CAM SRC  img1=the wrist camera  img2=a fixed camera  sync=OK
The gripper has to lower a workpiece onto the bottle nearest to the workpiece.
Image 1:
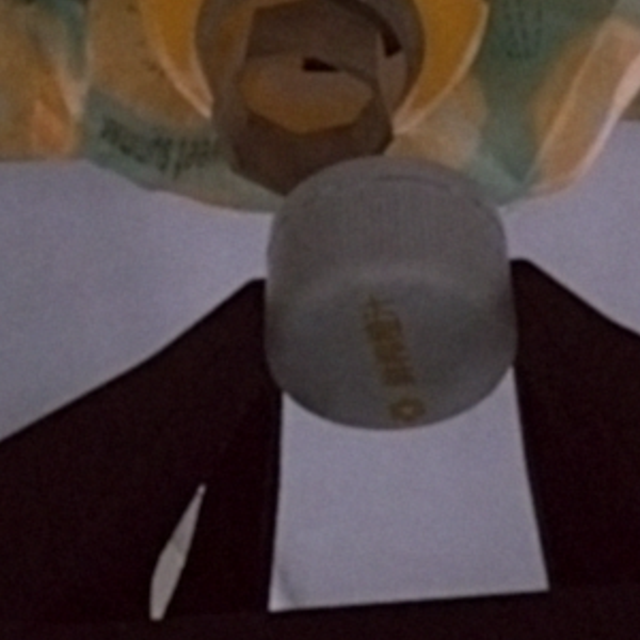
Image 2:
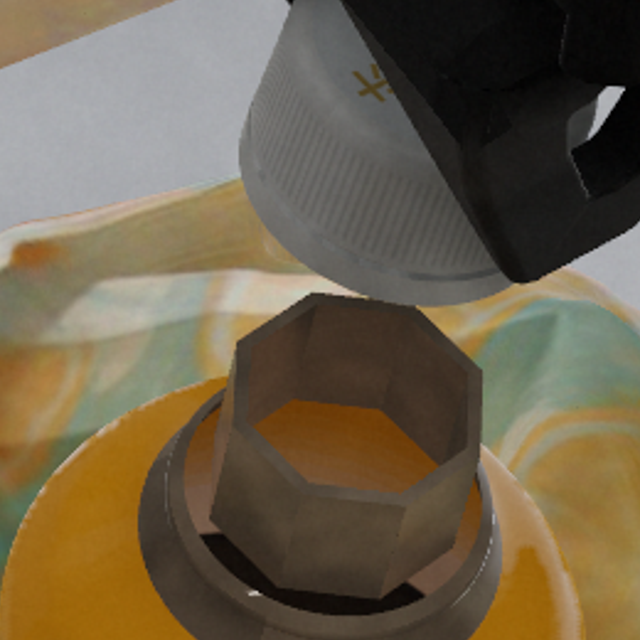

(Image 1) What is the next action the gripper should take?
Swing the workpiece's rear end 6.9° to the near side, pivoting on its leading end. Shift the workpiece 11.8 mm left and 7.4 mm to the near side. Then guide it straight on.
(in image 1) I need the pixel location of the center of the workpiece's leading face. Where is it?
(386, 242)
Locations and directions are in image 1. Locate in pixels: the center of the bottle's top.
(303, 127)
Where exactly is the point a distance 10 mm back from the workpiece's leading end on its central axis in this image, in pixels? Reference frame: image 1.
(389, 300)
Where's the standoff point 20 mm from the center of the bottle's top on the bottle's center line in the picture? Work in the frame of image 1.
(294, 214)
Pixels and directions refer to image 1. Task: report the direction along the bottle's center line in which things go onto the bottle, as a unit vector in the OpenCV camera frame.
[-0.03, -0.52, 0.85]
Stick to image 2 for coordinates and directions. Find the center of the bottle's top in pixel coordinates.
(359, 397)
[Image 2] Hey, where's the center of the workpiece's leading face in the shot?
(396, 183)
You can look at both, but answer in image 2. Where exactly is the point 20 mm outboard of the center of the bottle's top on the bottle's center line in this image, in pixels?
(392, 273)
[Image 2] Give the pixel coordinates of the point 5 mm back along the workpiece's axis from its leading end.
(410, 148)
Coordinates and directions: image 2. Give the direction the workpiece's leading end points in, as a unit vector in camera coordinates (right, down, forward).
[-0.25, 0.63, 0.74]
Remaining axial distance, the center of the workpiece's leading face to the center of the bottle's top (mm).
16.0 mm
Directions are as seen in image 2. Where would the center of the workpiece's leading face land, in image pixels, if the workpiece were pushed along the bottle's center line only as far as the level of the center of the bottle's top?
(370, 282)
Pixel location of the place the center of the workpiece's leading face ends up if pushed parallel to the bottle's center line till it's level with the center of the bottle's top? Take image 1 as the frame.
(384, 173)
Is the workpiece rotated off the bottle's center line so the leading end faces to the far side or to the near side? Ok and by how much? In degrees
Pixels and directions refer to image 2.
5.7° to the near side
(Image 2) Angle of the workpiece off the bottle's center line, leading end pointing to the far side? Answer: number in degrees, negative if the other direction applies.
-5.7
